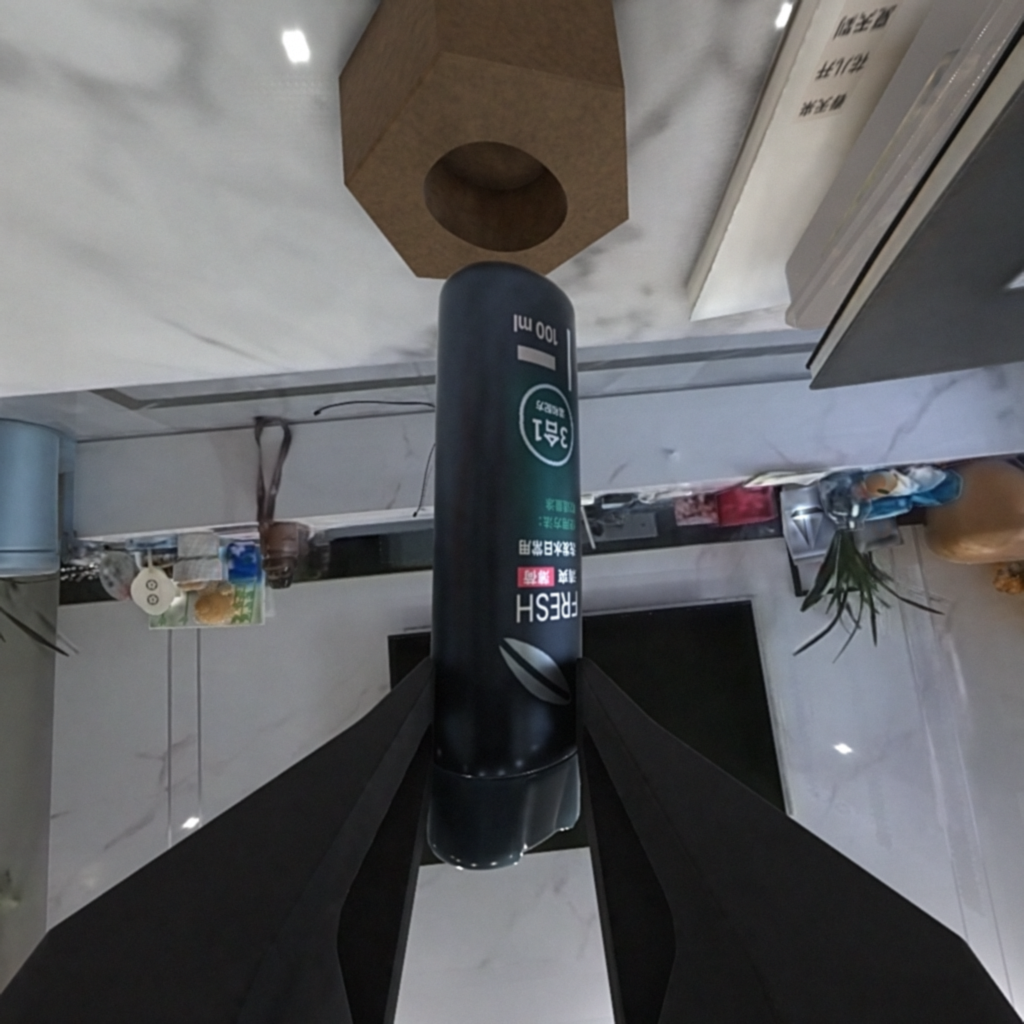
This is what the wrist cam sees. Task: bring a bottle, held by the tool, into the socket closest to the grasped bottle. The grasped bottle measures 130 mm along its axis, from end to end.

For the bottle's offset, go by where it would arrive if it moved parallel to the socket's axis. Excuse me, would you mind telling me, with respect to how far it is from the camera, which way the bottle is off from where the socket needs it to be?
Too near the camera
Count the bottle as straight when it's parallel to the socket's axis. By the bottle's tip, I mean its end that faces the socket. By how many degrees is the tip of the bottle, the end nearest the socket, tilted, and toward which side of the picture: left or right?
5° to the right
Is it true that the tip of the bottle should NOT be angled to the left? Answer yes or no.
no
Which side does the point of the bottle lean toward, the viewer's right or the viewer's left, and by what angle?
The viewer's right, 5°
